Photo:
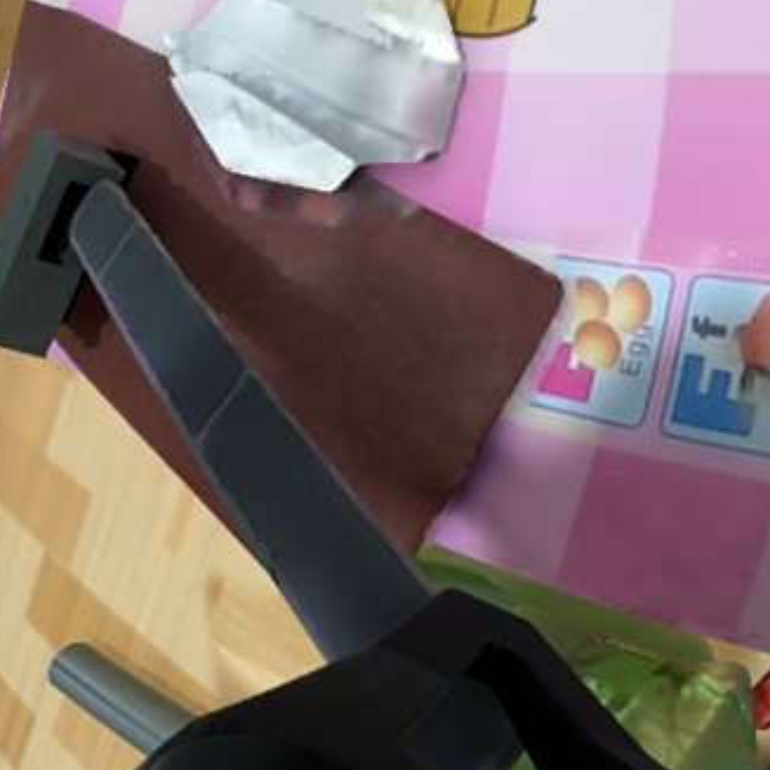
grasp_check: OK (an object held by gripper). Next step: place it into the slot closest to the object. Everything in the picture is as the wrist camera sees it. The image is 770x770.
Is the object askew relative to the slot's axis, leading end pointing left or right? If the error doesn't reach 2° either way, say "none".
none
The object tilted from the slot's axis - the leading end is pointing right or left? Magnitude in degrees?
1° left
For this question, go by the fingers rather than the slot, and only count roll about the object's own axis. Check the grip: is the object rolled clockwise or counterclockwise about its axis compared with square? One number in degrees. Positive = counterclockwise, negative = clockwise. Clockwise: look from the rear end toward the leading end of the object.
-9
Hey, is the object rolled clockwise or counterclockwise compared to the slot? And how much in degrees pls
10° clockwise
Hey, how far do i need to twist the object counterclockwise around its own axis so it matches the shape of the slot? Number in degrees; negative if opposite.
+10
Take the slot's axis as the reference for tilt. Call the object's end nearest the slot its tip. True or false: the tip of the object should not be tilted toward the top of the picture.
True
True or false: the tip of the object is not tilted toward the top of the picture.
False
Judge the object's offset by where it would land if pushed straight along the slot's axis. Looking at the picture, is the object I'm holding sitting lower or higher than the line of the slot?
higher
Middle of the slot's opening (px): (67, 224)
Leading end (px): (87, 201)
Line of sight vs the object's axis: 29°
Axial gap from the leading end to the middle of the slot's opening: 1 mm
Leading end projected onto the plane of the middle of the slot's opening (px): (86, 200)
